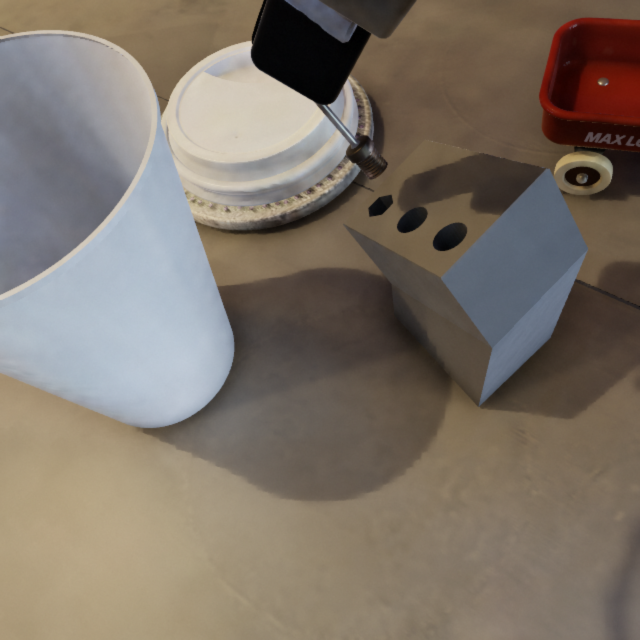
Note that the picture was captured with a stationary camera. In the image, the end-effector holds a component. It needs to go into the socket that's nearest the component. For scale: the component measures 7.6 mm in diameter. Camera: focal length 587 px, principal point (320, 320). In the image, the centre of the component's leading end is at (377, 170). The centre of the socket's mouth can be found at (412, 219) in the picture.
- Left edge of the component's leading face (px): (368, 178)
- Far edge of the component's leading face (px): (375, 166)
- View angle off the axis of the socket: 57 deg
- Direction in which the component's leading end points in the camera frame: [0.65, 0.58, 0.50]
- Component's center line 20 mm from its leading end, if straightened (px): (336, 112)
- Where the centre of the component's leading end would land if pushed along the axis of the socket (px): (407, 211)
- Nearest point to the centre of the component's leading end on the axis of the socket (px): (382, 178)
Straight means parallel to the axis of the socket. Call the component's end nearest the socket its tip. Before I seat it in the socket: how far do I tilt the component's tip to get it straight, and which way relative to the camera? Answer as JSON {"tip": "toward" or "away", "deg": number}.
{"tip": "away", "deg": 4}
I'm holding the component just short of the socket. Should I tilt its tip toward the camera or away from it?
Away from the camera.
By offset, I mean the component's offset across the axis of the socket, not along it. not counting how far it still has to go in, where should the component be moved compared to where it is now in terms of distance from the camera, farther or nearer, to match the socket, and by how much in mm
nearer, 5 mm
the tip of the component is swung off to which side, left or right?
right
